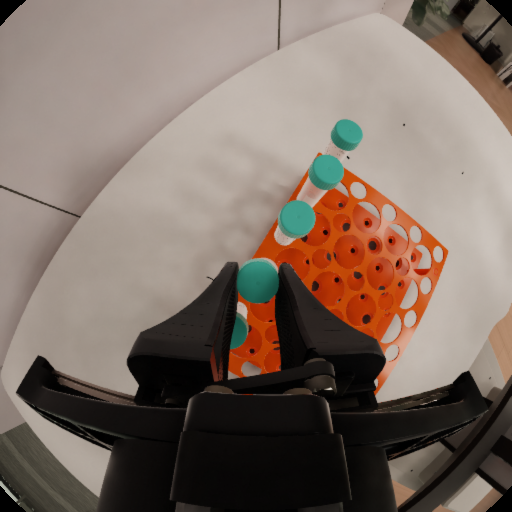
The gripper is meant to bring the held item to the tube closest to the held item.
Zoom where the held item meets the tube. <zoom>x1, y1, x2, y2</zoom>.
<zoom>220, 240, 320, 340</zoom>
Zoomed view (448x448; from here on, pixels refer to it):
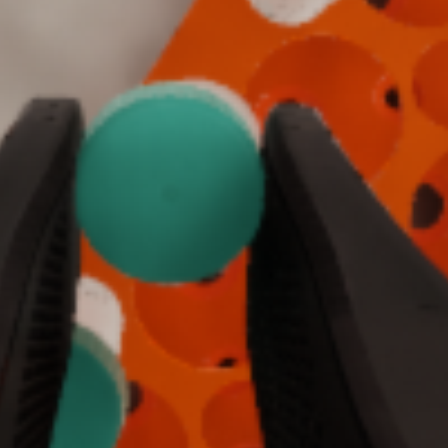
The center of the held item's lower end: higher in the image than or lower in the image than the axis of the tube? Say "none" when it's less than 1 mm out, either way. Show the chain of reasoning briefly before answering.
Leading end at (168, 175), tube at (193, 148)
Gap along the axis ≈ 7.6 mm
Pushed straight on, it lands at (167, 173)
Its miss has a component of 25.3 px toward the bottom of the picture
Scale that way ≈ 8.31 px/mm
Offset = 25.3 / 8.31 = 3.0 mm
So: Lower
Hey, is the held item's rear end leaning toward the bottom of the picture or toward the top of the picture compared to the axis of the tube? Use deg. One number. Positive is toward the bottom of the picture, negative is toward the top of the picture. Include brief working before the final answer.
Leading end at (168, 175)
10 mm back along its center line: (169, 192)
If it were straight, that would be at (168, 177)
The difference has a component of 15.0 px toward the bottom of the picture
At about 9.63 px/mm, that's 15.0 / 9.63 = 1.6 mm
Its rear end leans asin(1.6 / 10) = 9° that way, so its leading end points toward the top of the picture
So: +9
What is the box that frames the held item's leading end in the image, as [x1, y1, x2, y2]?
[74, 82, 260, 265]
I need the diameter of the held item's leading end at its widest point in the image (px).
188 px
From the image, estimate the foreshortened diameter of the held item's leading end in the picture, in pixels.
183 px
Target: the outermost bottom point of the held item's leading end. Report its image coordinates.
(167, 266)
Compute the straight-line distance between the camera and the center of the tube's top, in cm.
12.8 cm
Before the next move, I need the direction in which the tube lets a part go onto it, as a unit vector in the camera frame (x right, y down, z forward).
[0.00, 0.07, 1.00]
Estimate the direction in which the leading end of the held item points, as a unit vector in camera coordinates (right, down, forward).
[0.00, -0.08, 1.00]
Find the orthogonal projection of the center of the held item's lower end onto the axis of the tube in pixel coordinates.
(195, 148)
